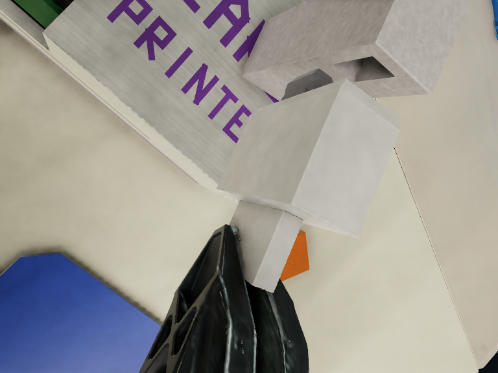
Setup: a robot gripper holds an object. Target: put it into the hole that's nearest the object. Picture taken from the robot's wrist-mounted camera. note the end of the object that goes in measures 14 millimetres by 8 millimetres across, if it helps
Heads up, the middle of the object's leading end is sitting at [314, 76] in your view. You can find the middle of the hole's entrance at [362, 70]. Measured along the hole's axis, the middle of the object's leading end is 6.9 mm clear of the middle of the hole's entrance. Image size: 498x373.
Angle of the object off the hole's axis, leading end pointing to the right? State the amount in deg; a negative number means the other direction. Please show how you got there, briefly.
Leading end at [314, 76]
50 mm back along its center line: [245, 236]
If it were straight, that would be at [242, 233]
The difference has a component of 4.6 px to the right
At about 3.57 px/mm, that's 4.6 / 3.57 = 1.3 mm
Its back end leans asin(1.3 / 50) = 1° that way, so its leading end points to the left
Answer: -1
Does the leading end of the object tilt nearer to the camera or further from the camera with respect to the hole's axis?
Further
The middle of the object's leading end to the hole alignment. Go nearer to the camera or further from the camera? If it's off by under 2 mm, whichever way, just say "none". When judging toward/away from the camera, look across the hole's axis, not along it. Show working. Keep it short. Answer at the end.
Leading end at [314, 76], hole at [362, 70]
Gap along the axis ≈ 6.9 mm
Pushed straight in, it lands at [323, 55]
Its miss has a component of 0.8 px further from the camera
Scale that way ≈ 1.61 px/mm
Offset = 0.8 / 1.61 = 0.5 mm
Answer: none
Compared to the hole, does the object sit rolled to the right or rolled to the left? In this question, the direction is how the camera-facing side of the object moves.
Left
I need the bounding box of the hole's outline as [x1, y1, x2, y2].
[331, 56, 395, 82]
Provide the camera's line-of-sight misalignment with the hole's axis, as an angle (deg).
65
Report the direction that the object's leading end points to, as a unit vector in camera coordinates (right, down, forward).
[0.40, -0.91, 0.12]
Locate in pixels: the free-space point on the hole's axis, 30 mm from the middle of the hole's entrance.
[319, 165]
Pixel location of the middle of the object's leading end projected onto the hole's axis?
[352, 91]
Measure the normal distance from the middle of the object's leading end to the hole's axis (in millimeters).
11.8
